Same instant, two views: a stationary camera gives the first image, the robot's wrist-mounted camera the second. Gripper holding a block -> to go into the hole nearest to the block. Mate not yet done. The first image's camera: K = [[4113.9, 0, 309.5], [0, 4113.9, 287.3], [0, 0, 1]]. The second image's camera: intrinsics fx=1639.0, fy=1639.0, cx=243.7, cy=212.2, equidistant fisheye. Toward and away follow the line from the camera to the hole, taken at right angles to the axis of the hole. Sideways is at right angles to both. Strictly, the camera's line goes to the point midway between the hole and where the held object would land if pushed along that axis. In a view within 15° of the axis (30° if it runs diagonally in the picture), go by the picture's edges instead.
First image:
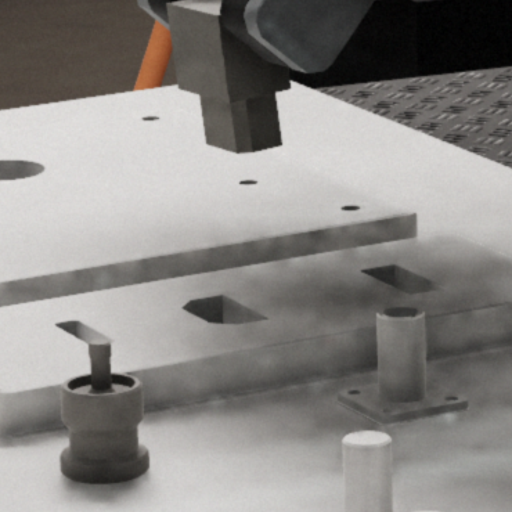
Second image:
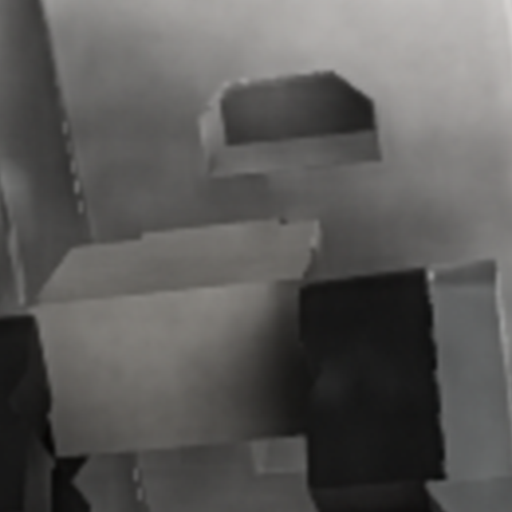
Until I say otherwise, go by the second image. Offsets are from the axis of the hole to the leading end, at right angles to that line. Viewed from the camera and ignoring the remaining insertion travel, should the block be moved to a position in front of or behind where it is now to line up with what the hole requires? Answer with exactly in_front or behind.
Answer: in_front
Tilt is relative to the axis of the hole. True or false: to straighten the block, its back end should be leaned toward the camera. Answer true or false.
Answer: false
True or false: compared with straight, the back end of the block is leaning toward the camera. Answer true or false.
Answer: true
